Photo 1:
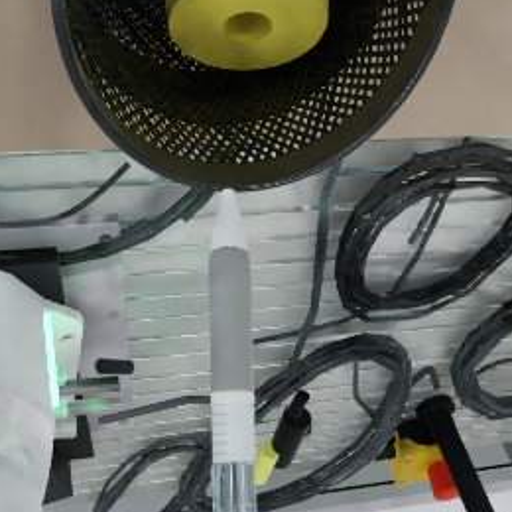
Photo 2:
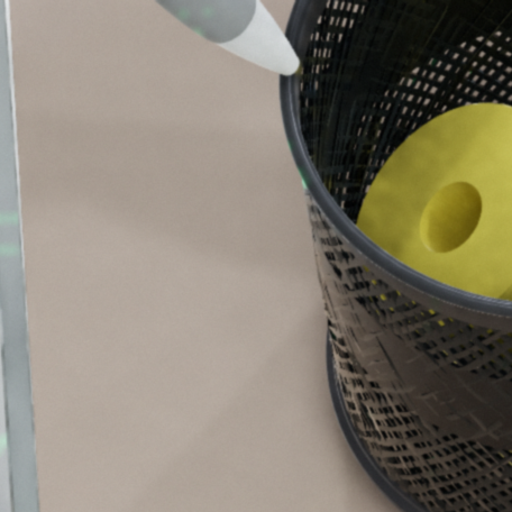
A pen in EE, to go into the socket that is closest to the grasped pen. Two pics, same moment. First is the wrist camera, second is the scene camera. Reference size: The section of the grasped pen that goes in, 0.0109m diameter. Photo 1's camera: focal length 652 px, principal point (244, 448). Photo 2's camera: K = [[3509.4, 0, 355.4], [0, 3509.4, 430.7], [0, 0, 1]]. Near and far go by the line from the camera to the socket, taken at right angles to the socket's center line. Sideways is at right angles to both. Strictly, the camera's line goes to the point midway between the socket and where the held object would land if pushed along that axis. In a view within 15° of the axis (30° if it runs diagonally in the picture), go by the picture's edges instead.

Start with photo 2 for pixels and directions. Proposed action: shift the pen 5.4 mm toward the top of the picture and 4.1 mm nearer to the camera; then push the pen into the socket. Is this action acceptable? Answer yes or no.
No. That move goes the wrong way. Tilt the pen's rear end 4° toward the bottom of the picture, pivoting on its leading end. Move the pen 5.4 mm toward the bottom of the picture and 4.1 mm nearer to the camera. Then slide it straight in.
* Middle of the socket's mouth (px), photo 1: (247, 27)
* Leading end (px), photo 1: (227, 191)
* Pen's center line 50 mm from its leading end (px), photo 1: (232, 391)
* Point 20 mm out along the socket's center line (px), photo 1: (250, 108)
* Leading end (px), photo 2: (290, 66)
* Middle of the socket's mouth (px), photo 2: (450, 217)
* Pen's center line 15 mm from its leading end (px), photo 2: (232, 17)
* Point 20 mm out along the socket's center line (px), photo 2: (372, 165)
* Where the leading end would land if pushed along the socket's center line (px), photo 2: (455, 178)
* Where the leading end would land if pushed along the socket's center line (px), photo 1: (222, 21)
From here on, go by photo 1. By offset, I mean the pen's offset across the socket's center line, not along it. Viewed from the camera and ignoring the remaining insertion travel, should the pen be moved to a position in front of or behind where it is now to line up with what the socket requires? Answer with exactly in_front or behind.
behind
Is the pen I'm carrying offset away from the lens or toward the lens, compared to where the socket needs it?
It's offset toward the lens.
